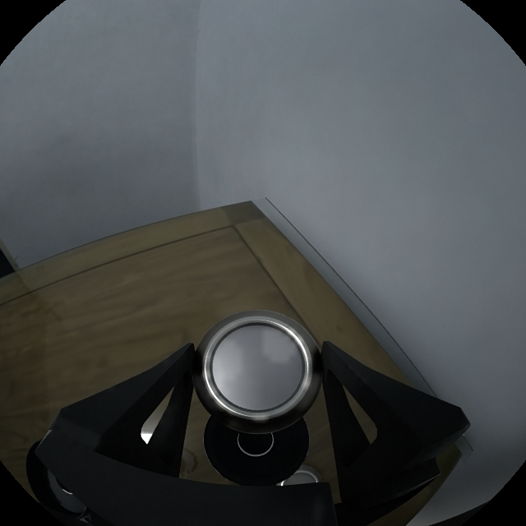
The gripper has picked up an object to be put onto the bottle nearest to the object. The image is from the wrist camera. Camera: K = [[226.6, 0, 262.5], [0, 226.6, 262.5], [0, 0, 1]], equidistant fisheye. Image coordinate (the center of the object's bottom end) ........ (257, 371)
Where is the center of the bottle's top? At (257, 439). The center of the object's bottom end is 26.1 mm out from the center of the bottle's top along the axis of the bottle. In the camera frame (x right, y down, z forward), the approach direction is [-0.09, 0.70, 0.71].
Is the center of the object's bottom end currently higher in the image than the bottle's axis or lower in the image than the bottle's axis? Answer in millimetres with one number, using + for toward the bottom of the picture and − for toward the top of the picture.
-35

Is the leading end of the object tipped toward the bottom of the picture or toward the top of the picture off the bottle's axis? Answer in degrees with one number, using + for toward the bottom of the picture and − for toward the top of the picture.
-6

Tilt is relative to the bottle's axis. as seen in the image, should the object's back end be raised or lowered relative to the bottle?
it should be raised.

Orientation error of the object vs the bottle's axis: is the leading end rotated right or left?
Right

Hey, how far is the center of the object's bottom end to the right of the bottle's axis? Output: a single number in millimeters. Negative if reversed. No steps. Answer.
-2
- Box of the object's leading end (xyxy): [194, 314, 320, 433]
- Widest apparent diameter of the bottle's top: 107 px
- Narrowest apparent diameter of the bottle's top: 96 px
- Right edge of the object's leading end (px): (320, 369)
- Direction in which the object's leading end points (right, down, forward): [-0.02, 0.62, 0.78]
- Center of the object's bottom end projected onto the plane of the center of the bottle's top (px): (254, 383)
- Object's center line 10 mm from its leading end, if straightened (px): (258, 364)
